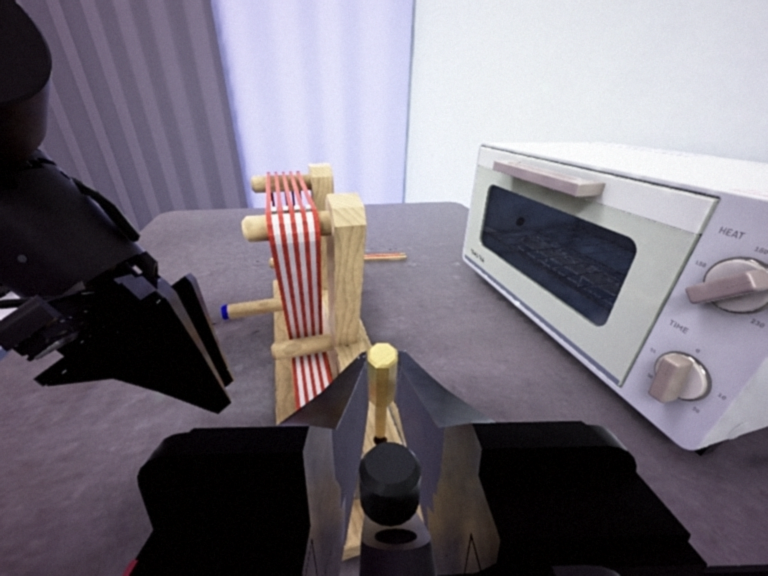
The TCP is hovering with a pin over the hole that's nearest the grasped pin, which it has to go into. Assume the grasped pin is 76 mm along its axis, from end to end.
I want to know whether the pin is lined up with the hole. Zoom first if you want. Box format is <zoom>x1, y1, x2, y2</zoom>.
<zoom>330, 370, 430, 470</zoom>
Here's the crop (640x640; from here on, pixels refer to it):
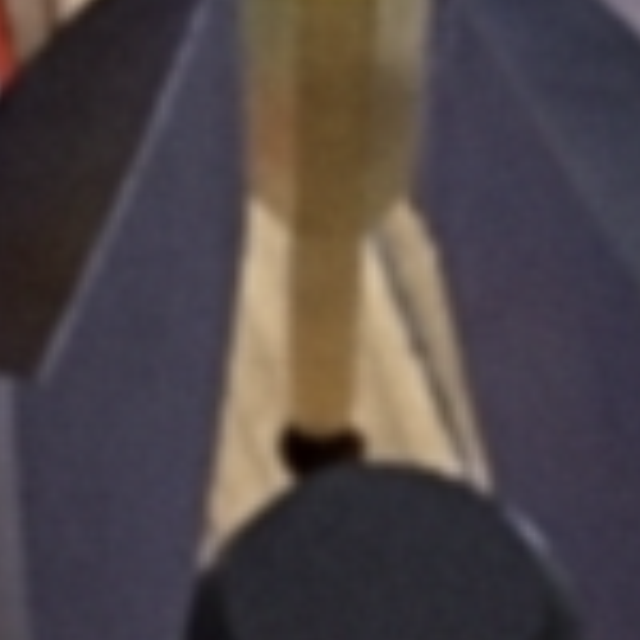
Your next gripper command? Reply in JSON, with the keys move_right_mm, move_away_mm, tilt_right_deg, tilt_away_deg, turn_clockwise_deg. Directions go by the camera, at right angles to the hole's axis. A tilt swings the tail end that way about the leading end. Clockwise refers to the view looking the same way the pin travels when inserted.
{"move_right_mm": 0.2, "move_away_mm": 0.0, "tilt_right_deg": 0, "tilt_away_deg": 15, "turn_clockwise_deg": 0}
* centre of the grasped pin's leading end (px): (320, 406)
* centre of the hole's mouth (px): (321, 447)
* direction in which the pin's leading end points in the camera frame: [-0.02, 0.72, 0.70]
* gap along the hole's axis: 5 mm
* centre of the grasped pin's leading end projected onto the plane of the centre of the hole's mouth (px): (319, 446)
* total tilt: 14.8 degrees
